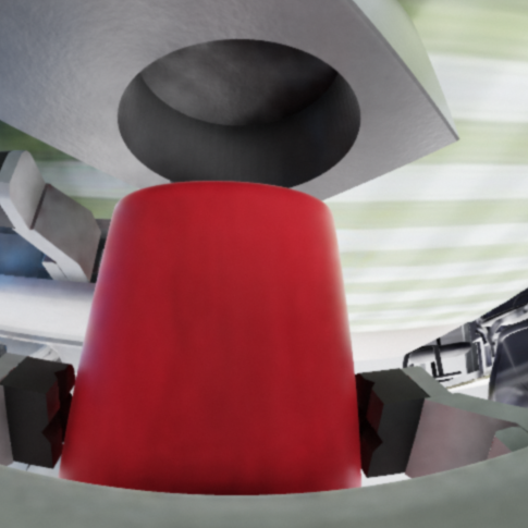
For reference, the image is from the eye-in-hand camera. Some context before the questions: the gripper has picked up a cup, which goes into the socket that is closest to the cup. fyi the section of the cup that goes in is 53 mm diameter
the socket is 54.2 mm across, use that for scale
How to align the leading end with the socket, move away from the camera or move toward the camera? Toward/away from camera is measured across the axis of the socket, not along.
Toward
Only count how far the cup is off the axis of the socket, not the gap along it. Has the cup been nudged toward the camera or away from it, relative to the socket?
Away from it
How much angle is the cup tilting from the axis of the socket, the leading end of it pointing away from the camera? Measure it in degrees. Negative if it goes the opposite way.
-13
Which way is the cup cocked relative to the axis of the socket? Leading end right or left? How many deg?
0 degrees
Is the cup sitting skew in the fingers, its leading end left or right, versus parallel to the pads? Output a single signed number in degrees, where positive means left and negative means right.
0
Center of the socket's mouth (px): [239, 133]
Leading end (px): [223, 212]
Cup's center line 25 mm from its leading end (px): [219, 327]
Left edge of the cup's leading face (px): [118, 208]
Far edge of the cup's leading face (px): [224, 234]
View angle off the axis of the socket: 52 degrees
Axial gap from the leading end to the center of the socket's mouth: 0.0154 m
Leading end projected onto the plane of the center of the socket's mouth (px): [225, 154]
